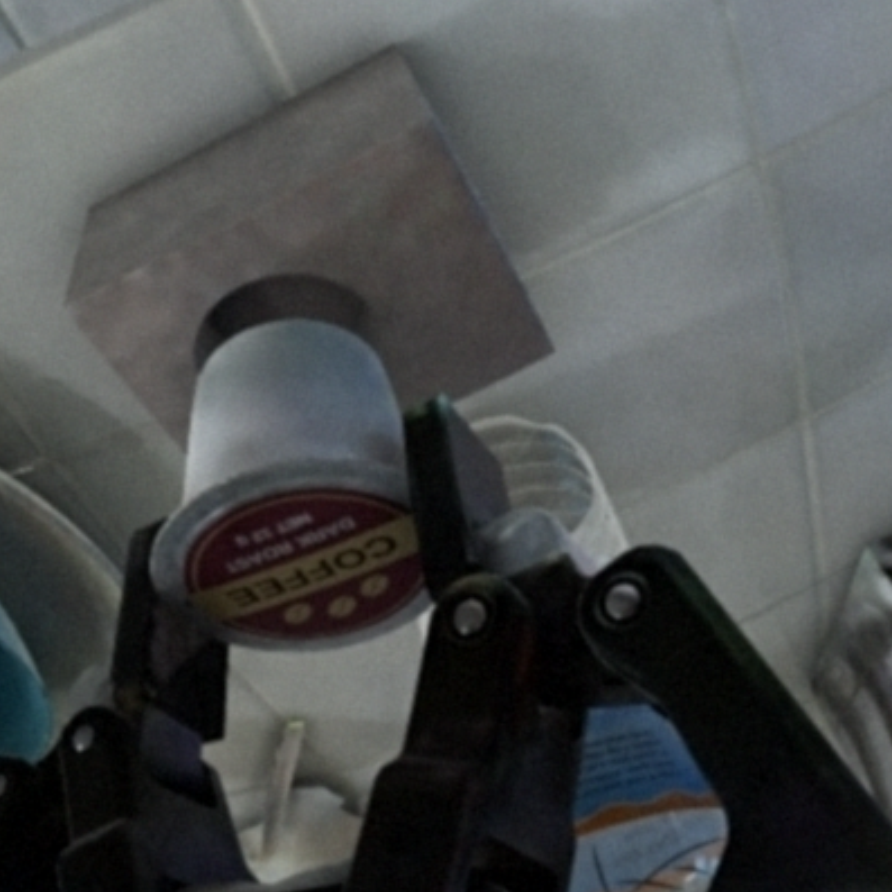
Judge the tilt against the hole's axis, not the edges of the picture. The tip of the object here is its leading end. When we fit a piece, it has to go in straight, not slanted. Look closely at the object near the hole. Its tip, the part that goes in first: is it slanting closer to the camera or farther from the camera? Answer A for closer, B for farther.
A
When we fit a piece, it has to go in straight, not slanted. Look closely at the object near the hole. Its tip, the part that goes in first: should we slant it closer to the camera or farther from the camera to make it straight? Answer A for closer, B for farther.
B
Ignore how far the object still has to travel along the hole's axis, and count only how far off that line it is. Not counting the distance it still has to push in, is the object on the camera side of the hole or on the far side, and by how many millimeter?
On the camera side, 5.9 mm.
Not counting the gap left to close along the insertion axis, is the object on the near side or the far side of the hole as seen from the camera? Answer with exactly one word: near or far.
near
